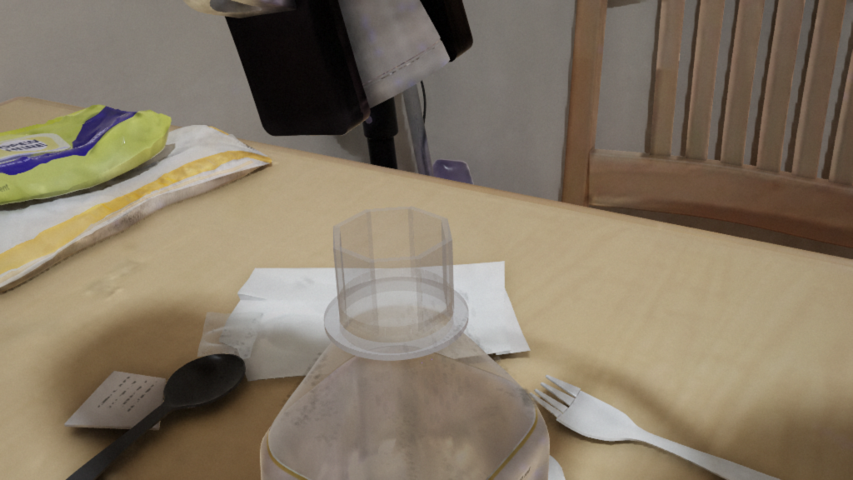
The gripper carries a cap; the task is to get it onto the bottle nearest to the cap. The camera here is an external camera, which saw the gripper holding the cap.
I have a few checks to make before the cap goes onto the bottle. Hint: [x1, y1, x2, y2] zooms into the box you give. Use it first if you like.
[190, 0, 510, 320]
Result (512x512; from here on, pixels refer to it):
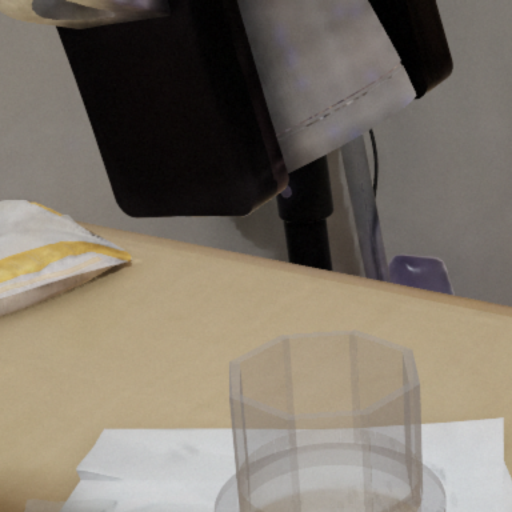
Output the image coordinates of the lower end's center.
(302, 150)
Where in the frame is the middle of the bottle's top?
(322, 372)
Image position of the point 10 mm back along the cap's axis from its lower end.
(266, 78)
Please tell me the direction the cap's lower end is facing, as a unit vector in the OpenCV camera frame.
[0.44, 0.86, 0.25]
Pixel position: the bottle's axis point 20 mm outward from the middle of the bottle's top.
(314, 232)
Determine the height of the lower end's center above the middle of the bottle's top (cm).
3.00 cm
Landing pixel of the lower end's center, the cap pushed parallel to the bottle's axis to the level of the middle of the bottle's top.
(315, 363)
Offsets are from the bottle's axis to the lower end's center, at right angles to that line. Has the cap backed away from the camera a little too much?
Yes
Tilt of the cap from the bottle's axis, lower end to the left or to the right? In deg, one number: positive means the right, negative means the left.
+23.4
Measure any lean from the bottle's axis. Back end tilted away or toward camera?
away
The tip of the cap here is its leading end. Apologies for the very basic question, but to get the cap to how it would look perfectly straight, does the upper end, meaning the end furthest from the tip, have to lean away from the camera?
No
